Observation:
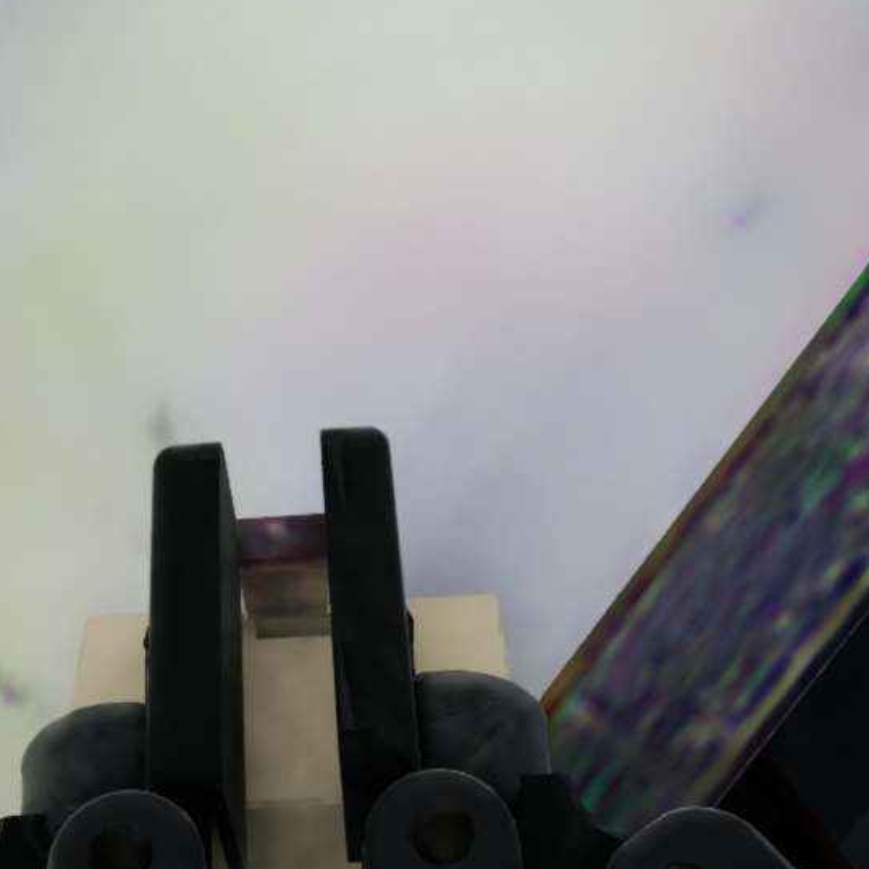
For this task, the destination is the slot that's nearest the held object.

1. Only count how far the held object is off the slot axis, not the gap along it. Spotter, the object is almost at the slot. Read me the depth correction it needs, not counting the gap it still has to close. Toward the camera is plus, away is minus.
+2.2 mm

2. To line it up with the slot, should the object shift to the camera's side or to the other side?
the camera's side

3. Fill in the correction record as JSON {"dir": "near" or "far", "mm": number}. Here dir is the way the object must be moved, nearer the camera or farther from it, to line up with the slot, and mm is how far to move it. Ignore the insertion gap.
{"dir": "near", "mm": 2.2}

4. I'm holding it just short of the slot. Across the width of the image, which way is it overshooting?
To the left.

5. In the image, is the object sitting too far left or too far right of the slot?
Left

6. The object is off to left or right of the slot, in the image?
Left

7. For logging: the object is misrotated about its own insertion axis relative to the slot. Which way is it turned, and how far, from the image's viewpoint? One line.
counterclockwise 2.6 degrees

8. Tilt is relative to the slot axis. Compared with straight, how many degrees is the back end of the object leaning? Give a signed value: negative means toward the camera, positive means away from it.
-24.4°

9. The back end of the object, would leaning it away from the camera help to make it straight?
Yes

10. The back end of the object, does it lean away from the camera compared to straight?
No
